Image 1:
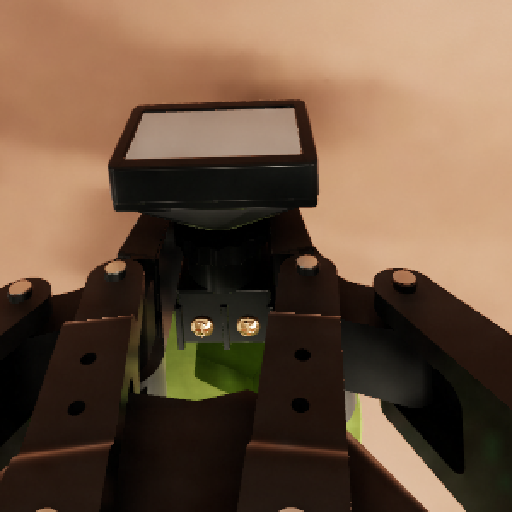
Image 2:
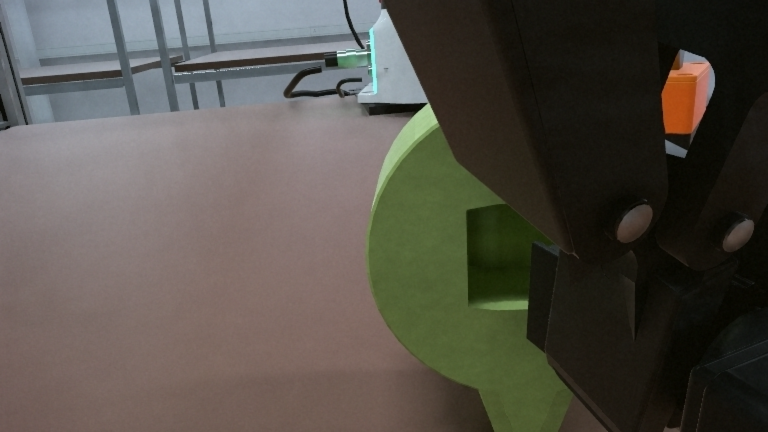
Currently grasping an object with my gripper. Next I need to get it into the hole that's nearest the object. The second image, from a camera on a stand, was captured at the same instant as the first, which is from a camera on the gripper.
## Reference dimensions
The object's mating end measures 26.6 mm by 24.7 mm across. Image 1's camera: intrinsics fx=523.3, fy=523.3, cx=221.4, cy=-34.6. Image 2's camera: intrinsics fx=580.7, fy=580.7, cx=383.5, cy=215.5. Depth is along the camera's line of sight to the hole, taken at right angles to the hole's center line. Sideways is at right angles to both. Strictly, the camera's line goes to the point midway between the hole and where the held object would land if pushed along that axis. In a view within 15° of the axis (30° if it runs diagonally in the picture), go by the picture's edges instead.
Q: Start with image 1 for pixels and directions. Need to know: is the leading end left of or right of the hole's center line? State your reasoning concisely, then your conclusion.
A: Leading end at (228, 313), hole at (243, 349)
Gap along the axis ≈ 9.5 mm
Pushed straight in, it lands at (215, 336)
Its miss has a component of 30.7 px left
Scale that way ≈ 3.69 px/mm
Offset = 30.7 / 3.69 = 8.3 mm
So: left

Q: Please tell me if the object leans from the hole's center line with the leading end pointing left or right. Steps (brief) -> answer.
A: Leading end at (228, 313)
50 mm back along its center line: (217, 159)
If it were straight, that would be at (303, 181)
The difference has a component of 84.1 px left
At about 3.86 px/mm, that's 84.1 / 3.86 = 21.8 mm
Its tail end leans asin(21.8 / 50) = 26° that way, so its leading end points right
So: right

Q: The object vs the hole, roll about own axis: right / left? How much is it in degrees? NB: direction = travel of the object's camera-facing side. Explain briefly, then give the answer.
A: Across its leading end, its midline runs from (183, 314) to (274, 313)
Matched to the hole, that would run from (183, 314) to (274, 312)
So it's rolled about 1° left
So: left, 1 degree

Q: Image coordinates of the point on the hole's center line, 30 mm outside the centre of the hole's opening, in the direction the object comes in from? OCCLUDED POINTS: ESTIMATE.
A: (286, 276)

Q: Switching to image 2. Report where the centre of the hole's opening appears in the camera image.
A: (529, 257)

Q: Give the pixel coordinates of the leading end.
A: (578, 277)

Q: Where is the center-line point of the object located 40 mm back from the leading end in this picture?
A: (754, 382)

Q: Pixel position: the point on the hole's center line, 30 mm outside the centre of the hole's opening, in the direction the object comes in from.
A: (559, 321)

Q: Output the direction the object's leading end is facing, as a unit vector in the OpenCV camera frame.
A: [-0.41, -0.32, 0.85]

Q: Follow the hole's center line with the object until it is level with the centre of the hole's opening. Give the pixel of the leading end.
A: (567, 259)

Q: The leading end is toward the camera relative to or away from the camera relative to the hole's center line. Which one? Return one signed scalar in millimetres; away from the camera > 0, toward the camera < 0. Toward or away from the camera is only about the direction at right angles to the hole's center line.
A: 4.8
